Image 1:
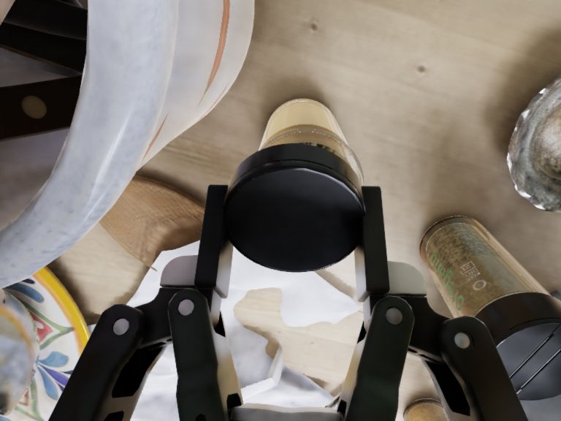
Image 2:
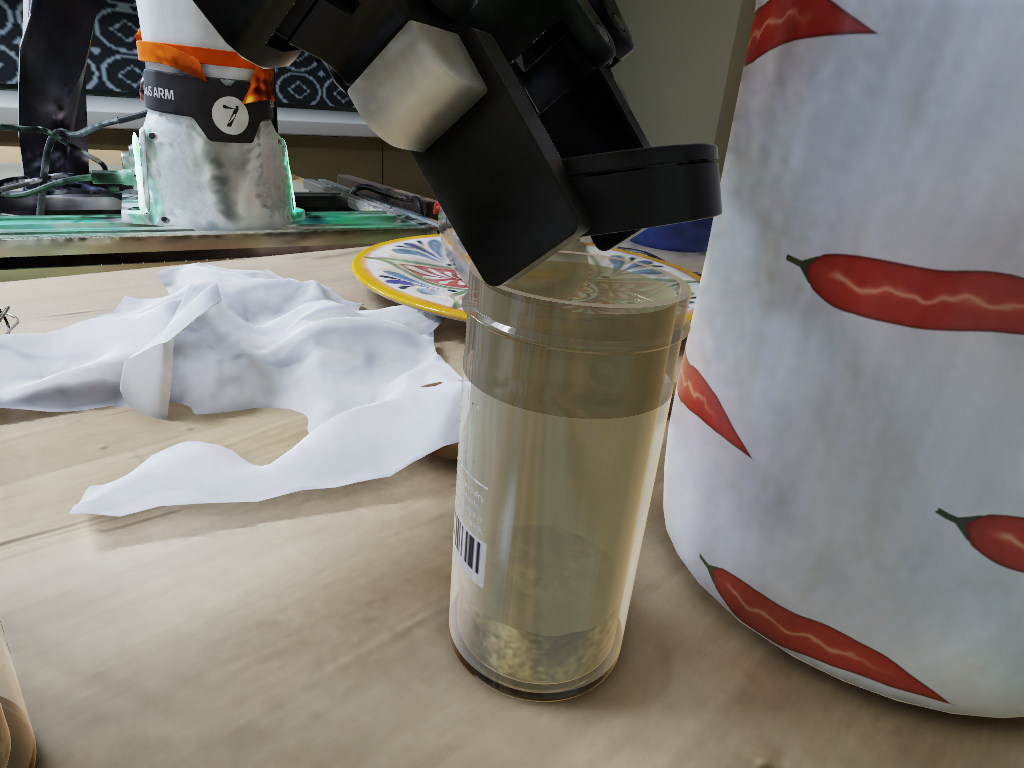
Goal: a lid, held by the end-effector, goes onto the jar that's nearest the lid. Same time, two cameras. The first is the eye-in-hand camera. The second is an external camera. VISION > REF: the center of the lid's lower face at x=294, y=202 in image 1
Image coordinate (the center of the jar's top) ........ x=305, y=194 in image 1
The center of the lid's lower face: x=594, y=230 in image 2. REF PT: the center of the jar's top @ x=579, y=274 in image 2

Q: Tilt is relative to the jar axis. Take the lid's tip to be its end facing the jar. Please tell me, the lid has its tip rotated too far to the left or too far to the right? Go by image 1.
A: Too far to the right.

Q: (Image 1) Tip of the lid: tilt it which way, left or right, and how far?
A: 2.4° to the left
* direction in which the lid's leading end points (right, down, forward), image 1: [0.07, -0.65, 0.76]

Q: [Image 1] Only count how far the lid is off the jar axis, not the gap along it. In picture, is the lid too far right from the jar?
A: No

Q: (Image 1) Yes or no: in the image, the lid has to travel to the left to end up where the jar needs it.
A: No

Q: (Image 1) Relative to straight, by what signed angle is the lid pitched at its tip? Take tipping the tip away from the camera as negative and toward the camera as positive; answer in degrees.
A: +15.1°
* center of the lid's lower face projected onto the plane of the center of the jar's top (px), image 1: x=294, y=193
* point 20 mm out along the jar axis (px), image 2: x=592, y=173
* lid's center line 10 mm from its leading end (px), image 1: x=293, y=220
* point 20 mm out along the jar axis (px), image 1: x=306, y=216
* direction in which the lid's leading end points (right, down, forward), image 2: [0.13, 0.96, 0.25]
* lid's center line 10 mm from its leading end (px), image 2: x=589, y=180
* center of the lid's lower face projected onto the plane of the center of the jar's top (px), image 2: x=588, y=271

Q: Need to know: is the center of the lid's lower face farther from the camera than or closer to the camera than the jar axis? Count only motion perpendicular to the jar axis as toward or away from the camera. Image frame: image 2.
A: farther

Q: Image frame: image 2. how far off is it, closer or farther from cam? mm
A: farther, 3.9 mm
